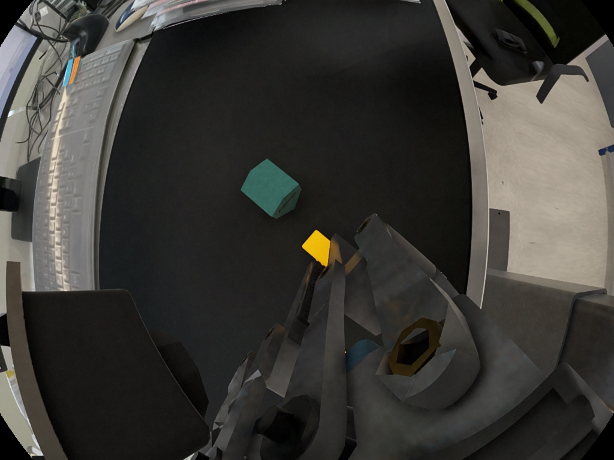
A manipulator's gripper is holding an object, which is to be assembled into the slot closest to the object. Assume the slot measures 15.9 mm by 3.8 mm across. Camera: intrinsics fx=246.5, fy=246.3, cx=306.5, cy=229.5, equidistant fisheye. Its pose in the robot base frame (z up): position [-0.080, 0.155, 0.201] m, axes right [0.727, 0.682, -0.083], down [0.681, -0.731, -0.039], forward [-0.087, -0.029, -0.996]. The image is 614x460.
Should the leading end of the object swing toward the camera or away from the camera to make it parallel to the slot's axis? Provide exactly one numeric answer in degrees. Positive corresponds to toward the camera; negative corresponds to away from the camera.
3
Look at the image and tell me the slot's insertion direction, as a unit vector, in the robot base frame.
[-1.00, -0.05, 0.00]
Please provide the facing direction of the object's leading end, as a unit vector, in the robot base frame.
[-1.00, -0.05, -0.06]
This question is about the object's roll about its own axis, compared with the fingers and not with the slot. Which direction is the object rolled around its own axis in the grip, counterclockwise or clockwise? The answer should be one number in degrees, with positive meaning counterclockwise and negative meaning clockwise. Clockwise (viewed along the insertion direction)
-20
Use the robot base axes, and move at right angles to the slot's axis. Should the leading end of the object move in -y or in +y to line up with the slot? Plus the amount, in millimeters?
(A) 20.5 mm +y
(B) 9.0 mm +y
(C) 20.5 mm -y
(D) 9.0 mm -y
B
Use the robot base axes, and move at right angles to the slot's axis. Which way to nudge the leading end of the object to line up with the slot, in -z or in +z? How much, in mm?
Hard to tell from this view: somewhere between 0.0 mm and 13.0 mm +z. I'd look again from closer, or from another side.
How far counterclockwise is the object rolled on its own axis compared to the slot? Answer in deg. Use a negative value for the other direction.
-8
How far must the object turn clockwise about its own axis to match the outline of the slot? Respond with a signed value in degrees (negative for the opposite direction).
-8
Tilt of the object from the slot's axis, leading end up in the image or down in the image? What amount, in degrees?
0°
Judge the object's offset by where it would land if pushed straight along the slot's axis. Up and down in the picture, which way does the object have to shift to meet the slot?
Up
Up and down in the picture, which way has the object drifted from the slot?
Down
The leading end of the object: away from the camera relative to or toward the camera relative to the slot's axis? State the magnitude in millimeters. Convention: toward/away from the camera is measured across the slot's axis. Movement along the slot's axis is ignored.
Can't tell exactly from this view: probably between 4.0 mm toward and 9.0 mm away. I'd look again from closer, or from another side.
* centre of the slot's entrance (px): (287, 202)
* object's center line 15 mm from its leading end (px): (326, 252)
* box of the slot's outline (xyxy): [279, 193, 295, 211]
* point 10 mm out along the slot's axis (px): (298, 211)
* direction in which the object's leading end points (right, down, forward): [-0.76, -0.64, 0.14]
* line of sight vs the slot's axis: 77°
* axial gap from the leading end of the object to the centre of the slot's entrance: 26.3 mm
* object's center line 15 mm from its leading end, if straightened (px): (326, 252)
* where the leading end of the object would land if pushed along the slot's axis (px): (279, 213)
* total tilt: 3°
